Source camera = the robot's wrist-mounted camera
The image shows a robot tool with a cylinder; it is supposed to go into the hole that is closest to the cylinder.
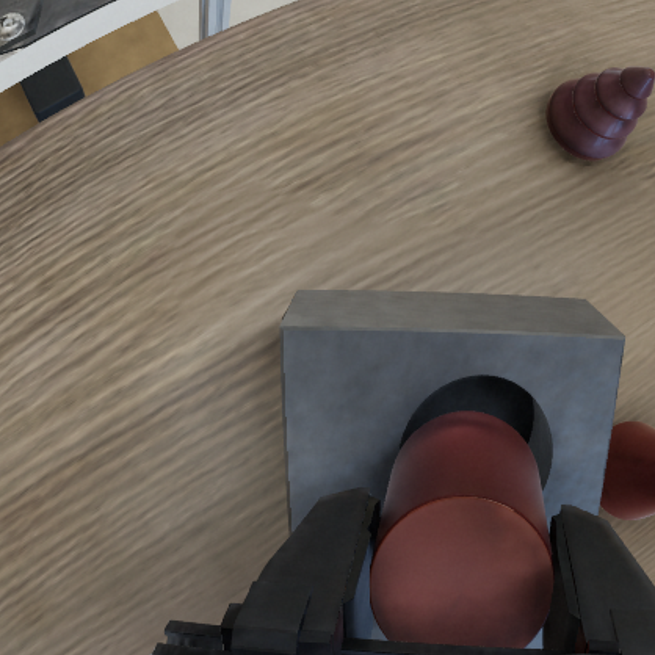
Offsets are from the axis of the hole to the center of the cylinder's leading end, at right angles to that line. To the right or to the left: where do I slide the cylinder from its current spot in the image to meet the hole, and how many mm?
To the right, 4.4 mm
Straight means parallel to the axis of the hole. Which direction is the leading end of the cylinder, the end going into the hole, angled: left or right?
right
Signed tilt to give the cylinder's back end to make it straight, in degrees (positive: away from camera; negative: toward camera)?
+2°
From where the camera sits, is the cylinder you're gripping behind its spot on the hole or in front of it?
Behind
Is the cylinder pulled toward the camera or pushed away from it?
pushed
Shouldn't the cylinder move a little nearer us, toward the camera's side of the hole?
Yes
